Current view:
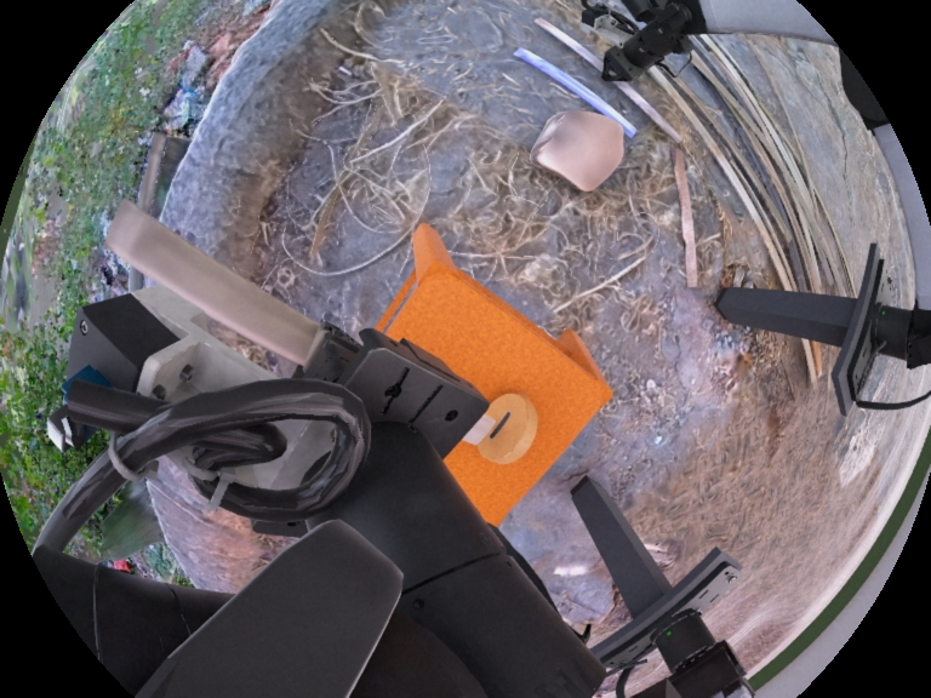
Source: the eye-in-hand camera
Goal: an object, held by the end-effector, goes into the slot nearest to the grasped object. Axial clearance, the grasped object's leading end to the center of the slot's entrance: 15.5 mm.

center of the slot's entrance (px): [500, 425]
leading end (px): [485, 432]
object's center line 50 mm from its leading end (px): [444, 413]
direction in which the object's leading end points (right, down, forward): [0.66, 0.45, 0.60]
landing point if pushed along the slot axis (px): [498, 438]
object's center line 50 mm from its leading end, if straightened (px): [439, 411]
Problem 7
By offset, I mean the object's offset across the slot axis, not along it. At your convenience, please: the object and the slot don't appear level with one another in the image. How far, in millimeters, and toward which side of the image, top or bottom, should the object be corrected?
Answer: Toward the top, 10.9 mm
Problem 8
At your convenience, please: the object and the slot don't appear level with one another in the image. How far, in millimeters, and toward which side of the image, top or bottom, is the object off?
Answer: Toward the bottom, 10.9 mm
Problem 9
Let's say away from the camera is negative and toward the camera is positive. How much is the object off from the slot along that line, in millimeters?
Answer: +4.5 mm
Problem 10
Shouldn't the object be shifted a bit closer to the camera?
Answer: No
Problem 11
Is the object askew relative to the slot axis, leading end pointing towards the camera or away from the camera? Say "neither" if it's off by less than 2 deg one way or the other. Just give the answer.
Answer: away
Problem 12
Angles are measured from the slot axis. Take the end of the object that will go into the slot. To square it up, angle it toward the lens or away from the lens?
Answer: Toward the lens
